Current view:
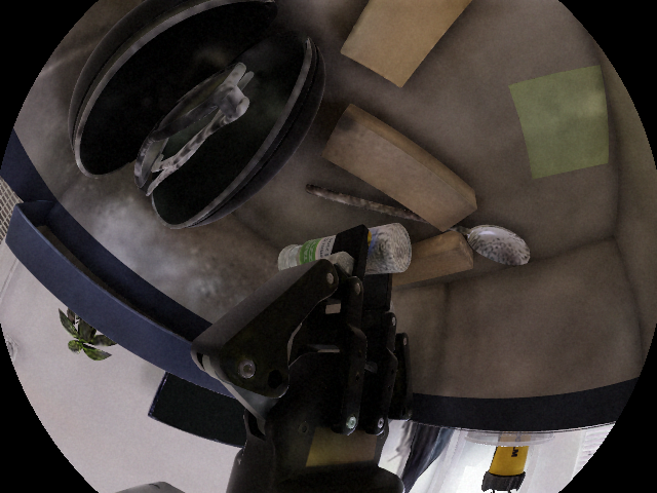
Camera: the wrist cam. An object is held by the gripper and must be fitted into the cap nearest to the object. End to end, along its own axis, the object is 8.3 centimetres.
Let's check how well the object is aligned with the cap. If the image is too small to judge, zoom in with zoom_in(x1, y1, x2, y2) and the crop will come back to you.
zoom_in(240, 170, 400, 330)
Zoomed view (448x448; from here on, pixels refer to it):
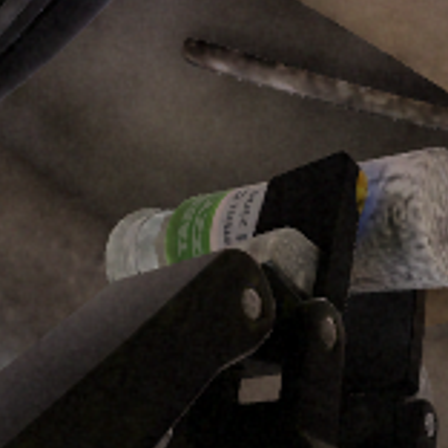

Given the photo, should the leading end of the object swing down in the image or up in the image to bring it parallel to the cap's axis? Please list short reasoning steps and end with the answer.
Leading end at [186, 250]
50 mm back along its center line: [326, 232]
If it were straight, that would be at [310, 197]
The difference has a component of 38.4 px down in the image
At about 4.35 px/mm, that's 38.4 / 4.35 = 8.8 mm
Its rear end leans asin(8.8 / 50) = 10° that way, so its leading end points up in the image
Final answer: Down

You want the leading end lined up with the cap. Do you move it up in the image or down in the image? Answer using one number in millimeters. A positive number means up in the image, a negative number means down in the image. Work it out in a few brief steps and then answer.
Leading end at [186, 250], cap at [175, 256]
Gap along the axis ≈ 6.2 mm
Pushed straight in, it lands at [174, 255]
Its miss has a component of 1.6 px up in the image
Scale that way ≈ 3.43 px/mm
Offset = 1.6 / 3.43 = 0.5 mm
Final answer: -0.5

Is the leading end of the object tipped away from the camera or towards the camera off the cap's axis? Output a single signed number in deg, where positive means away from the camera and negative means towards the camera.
-2
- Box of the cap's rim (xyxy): [135, 212, 212, 302]
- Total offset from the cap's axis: 0.5 mm
